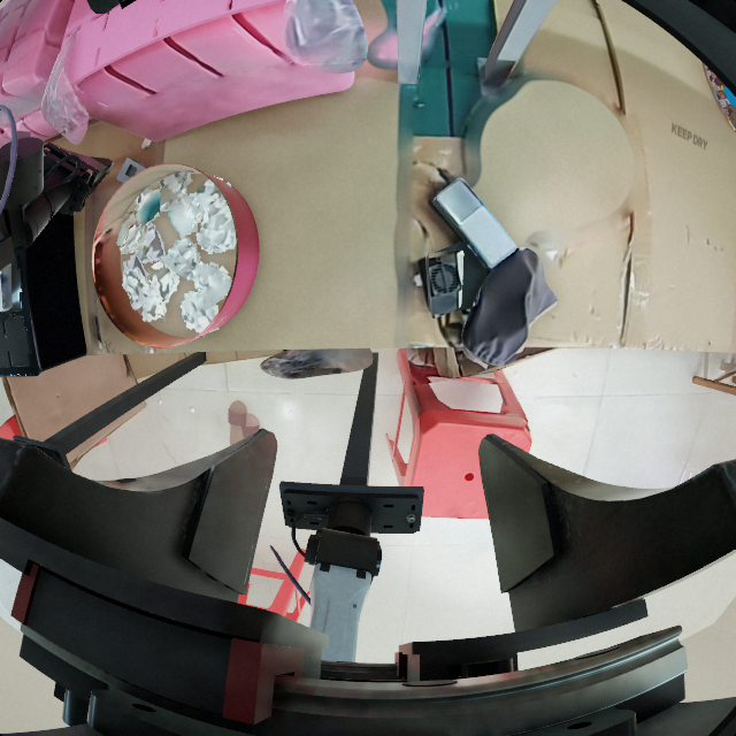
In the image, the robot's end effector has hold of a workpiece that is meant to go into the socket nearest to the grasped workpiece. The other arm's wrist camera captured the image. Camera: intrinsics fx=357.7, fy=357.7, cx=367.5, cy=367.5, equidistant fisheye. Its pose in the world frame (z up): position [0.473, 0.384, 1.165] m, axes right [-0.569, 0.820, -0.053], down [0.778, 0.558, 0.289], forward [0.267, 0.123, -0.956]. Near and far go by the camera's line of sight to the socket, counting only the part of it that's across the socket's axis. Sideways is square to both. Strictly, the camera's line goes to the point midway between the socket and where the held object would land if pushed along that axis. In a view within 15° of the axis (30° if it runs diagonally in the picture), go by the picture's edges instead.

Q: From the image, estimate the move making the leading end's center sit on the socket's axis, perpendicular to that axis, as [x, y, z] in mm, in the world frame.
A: [-2.6, 2.7, 0.0]
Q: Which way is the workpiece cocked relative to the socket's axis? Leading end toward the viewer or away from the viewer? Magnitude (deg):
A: Hard to tell from this view: probably between 8° toward and 26° away. I'd look again from closer, or from another side.
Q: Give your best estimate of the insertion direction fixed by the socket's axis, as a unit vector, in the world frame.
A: [0.00, 0.00, -1.00]
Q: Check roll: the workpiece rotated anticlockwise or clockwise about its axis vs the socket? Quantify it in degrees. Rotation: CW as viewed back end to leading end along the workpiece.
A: Unclear from this view: probably between 8° clockwise and 23° anticlockwise. I'd look again from closer, or from another side.
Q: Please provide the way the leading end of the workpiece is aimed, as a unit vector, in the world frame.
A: [-0.01, 0.00, -1.00]
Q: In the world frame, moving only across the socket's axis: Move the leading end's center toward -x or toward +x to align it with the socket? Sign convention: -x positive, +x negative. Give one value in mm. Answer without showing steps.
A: 2.6
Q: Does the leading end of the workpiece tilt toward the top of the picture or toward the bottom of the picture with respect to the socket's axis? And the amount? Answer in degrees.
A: Unclear from this view: probably between 28° up and 6° down. I'd look again from closer, or from another side.
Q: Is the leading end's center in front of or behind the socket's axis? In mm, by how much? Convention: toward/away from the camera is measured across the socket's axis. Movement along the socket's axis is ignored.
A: Hard to tell from this view: somewhere between 1.0 mm behind and 14.0 mm behind. I'd look again from closer, or from another side.
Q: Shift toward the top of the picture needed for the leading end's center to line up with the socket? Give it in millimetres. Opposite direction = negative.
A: 2.1
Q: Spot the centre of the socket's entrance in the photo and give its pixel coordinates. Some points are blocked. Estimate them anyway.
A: (131, 171)
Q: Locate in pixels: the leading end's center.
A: (107, 166)
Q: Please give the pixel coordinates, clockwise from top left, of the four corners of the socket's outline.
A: (130, 163), (137, 168), (132, 179), (124, 174)
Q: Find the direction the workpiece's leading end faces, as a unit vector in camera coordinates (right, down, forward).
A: [0.06, -0.30, 0.95]
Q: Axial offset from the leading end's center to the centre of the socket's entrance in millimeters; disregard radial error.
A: Unclear from this far: probably 2 to 72 mm. A closer look would settle it.
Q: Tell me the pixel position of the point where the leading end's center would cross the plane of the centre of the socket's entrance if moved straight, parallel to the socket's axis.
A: (129, 172)
